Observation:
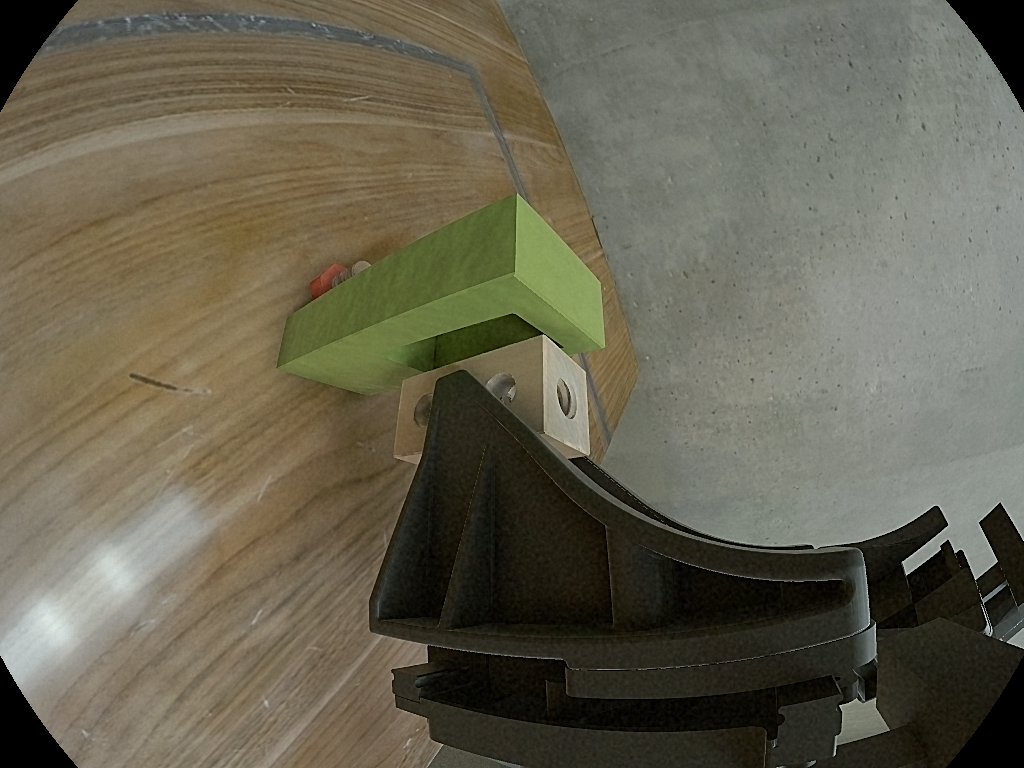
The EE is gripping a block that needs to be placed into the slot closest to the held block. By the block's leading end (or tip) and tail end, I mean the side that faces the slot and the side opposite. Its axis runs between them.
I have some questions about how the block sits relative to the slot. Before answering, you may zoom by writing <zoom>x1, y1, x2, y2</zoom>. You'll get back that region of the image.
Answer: <zoom>360, 110, 760, 510</zoom>
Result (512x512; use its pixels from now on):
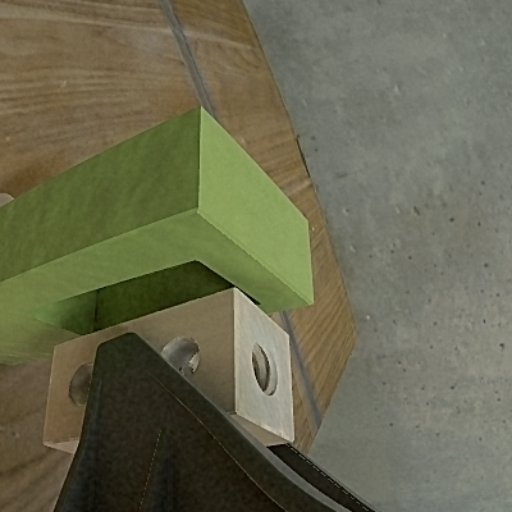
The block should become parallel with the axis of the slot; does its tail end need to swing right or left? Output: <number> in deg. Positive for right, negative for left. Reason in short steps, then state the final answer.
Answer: Leading end at [166, 339]
10 mm back along its center line: [164, 372]
If it were straight, that would be at [164, 374]
The difference has a component of 0.5 px left
At about 3.7 px/mm, that's 0.5 / 3.7 = 0.1 mm
Its tail end leans asin(0.1 / 10) = 1° that way, so its leading end points right
Answer: +1
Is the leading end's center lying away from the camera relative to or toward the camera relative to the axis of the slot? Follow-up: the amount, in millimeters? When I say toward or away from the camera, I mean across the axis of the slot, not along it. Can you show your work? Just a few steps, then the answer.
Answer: Leading end at [166, 339], slot at [134, 308]
Gap along the axis ≈ 7.6 mm
Pushed straight in, it lands at [167, 313]
Its miss has a component of 3.7 px away from the camera
Scale that way ≈ 1.26 px/mm
Offset = 3.7 / 1.26 = 2.9 mm
Answer: 2.9 mm away
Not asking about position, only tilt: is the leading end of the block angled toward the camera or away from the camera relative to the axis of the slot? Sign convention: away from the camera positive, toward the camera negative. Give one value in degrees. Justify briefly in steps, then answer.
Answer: Leading end at [166, 339]
10 mm back along its center line: [164, 372]
If it were straight, that would be at [164, 374]
The difference has a component of 1.2 px toward the camera
At about 0.87 px/mm, that's 1.2 / 0.87 = 1.4 mm
Its tail end leans asin(1.4 / 10) = 8° that way, so its leading end points away from the camera
Answer: +8
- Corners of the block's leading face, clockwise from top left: [53, 344], [235, 284], [289, 334], [119, 376]
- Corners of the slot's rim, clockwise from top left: [20, 313], [196, 259], [262, 304], [93, 340]
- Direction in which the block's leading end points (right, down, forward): [0.02, -0.91, 0.41]
